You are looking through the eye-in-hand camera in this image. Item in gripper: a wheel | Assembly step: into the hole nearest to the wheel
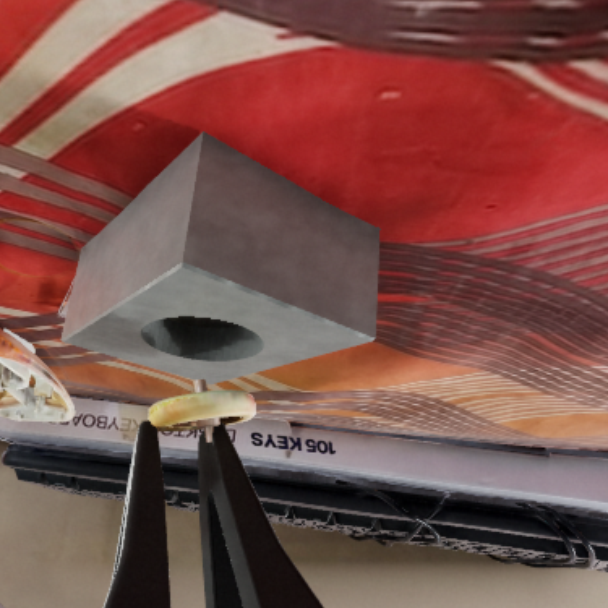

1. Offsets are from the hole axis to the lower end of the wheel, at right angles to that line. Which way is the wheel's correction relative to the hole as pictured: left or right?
Left

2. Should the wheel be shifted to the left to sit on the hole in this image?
Yes

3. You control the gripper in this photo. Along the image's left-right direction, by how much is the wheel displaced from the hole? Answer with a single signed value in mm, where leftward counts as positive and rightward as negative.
-1 mm

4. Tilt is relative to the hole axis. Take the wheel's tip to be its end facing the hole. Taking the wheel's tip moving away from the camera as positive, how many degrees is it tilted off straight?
-4.3°

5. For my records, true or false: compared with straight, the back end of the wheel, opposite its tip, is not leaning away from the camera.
False

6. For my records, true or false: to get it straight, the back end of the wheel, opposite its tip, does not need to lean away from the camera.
True

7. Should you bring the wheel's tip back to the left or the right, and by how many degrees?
The right, 14.6°

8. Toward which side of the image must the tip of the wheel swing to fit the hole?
Right

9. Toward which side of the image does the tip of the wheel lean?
Left

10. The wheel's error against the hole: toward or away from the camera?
Away

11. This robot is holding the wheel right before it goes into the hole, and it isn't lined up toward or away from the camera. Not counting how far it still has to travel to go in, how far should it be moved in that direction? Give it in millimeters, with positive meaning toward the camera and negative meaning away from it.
+9 mm
